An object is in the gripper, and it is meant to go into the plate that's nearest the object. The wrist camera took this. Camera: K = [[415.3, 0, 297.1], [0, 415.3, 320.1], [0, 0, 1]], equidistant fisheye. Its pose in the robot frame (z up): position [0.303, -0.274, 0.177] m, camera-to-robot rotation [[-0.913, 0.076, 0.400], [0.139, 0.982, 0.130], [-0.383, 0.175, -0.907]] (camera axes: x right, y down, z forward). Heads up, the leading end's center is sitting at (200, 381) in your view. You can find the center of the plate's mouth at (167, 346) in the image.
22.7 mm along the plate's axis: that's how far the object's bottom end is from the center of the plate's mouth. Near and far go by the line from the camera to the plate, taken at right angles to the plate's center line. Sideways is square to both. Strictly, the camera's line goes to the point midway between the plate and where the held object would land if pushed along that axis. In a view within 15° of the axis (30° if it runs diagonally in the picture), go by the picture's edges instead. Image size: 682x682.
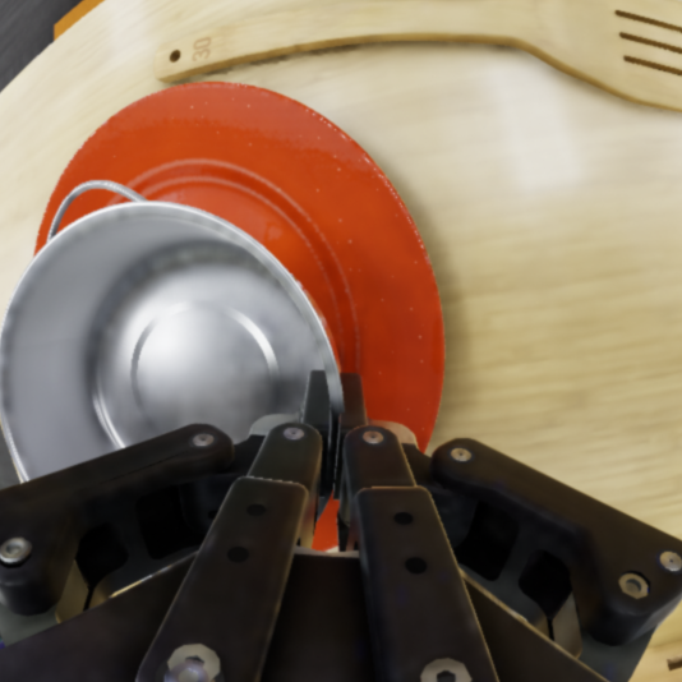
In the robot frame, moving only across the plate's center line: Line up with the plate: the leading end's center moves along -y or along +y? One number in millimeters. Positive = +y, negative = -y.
-11
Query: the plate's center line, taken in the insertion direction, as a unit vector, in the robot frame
[0.00, 0.00, -1.00]
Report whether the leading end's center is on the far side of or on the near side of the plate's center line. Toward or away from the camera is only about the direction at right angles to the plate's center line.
Near side
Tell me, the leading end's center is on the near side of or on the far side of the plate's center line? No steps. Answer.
Near side
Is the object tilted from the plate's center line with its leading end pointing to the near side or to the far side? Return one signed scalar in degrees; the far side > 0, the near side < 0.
16
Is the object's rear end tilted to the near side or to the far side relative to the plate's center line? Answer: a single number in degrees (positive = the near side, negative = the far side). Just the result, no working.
16
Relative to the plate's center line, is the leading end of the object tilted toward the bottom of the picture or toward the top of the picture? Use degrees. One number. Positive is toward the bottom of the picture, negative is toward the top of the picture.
3
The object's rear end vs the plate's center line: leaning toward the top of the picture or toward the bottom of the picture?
Up
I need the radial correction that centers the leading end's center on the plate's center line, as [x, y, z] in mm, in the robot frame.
[34.9, -10.8, 0.0]
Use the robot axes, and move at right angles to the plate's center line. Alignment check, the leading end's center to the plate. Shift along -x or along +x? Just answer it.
+x
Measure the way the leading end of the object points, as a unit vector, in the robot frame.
[0.25, 0.12, -0.96]
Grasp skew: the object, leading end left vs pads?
No
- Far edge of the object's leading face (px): (104, 417)
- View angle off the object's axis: 24°
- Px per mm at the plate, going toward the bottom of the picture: 2.0
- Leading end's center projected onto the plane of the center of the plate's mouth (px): (229, 366)
